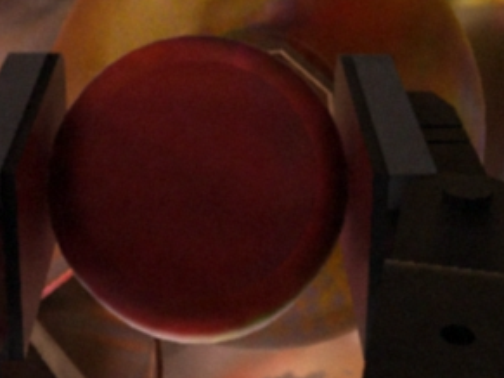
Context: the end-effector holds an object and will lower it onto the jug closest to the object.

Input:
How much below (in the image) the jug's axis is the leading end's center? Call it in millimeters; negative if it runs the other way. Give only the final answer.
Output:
+8.3

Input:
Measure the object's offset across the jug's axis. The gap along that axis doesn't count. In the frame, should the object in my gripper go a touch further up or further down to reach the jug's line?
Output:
up

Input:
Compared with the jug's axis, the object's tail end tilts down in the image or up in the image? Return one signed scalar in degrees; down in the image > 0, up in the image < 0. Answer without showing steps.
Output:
-14

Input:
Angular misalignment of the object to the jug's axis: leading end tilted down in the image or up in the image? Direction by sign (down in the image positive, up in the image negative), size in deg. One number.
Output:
+14

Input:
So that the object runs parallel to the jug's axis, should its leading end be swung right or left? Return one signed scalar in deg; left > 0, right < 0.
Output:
-4

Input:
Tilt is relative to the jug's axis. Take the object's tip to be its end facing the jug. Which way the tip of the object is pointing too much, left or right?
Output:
It points too much to the left.
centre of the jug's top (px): (254, 133)
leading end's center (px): (199, 204)
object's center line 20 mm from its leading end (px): (199, 178)
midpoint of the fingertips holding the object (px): (199, 140)
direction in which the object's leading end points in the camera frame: [-0.03, 0.33, 0.94]
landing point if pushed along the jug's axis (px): (209, 187)
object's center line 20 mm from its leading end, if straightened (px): (188, 220)
